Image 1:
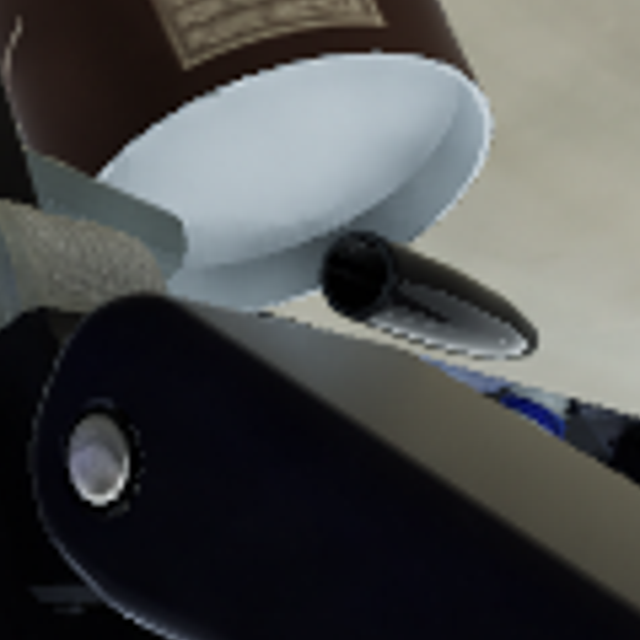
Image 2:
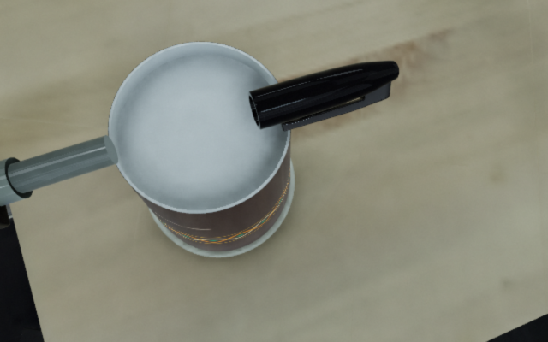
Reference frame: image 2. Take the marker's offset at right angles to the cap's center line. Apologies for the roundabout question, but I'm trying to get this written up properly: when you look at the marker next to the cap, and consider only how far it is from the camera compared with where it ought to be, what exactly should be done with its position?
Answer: Move it farther from the camera
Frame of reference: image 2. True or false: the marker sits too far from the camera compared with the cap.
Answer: False
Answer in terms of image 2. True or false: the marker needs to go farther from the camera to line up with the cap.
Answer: True
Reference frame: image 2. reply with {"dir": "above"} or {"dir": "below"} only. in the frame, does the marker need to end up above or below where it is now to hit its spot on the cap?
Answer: {"dir": "below"}
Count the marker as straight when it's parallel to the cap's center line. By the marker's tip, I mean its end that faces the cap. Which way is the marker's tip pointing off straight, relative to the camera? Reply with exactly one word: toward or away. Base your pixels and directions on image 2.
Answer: toward
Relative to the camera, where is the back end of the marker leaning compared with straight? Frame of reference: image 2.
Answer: Away from the camera
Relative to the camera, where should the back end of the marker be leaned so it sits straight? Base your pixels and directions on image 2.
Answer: Toward the camera
